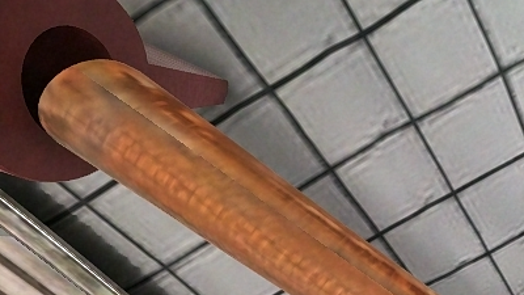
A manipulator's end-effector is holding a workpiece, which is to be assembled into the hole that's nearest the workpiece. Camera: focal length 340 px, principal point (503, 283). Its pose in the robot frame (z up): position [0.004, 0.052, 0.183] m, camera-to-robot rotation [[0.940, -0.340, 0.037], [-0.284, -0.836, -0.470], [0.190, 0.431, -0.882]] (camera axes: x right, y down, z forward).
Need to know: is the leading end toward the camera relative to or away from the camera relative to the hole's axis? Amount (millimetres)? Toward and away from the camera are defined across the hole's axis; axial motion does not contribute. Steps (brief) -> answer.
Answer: Leading end at (93, 102), hole at (76, 88)
Gap along the axis ≈ 6.0 mm
Pushed straight in, it lands at (60, 88)
Its miss has a component of 15.2 px toward the camera
Scale that way ≈ 3.98 px/mm
Offset = 15.2 / 3.98 = 3.8 mm
Answer: 3.8 mm toward
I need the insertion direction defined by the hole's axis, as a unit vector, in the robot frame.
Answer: [-0.71, 0.70, 0.00]
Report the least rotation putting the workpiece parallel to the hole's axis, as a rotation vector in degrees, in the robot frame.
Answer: [5, 5, 15]
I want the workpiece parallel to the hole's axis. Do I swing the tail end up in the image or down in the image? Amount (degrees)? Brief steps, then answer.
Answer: Leading end at (93, 102)
50 mm back along its center line: (287, 236)
If it were straight, that would be at (315, 193)
The difference has a component of 49.6 px down in the image
At about 3.46 px/mm, that's 49.6 / 3.46 = 14.3 mm
Its tail end leans asin(14.3 / 50) = 17° that way, so its leading end points up in the image
Answer: 17° up
